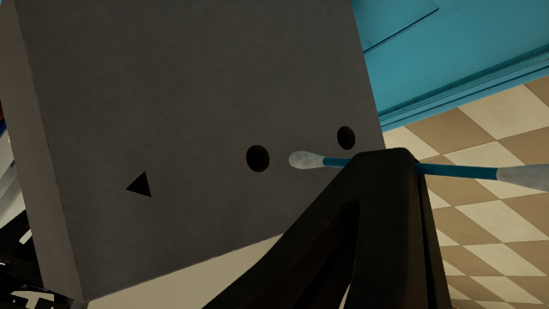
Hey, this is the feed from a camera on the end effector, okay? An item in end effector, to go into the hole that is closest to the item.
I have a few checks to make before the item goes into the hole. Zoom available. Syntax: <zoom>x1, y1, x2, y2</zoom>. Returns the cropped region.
<zoom>160, 90, 360, 290</zoom>
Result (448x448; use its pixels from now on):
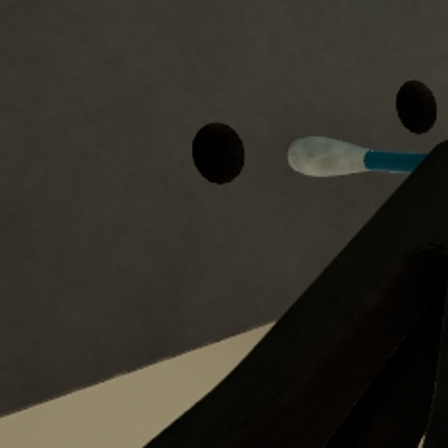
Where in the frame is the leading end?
[293, 154]
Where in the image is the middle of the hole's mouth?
[218, 153]
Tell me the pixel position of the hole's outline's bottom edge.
[226, 183]
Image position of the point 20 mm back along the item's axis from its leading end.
[404, 162]
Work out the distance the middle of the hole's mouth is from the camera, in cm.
16.8 cm
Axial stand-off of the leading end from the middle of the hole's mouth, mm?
27 mm
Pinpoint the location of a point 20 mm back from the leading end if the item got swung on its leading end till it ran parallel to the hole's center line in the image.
[401, 130]
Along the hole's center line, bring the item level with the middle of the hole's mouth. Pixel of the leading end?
[182, 179]
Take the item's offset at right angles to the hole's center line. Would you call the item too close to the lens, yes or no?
Yes
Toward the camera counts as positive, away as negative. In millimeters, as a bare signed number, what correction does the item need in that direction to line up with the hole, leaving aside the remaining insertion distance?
-7
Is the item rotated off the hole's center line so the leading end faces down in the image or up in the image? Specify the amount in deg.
up, 10.2°
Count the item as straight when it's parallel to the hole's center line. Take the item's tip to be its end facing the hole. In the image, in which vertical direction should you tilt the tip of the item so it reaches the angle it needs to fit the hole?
Down
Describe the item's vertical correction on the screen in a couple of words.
Move it up
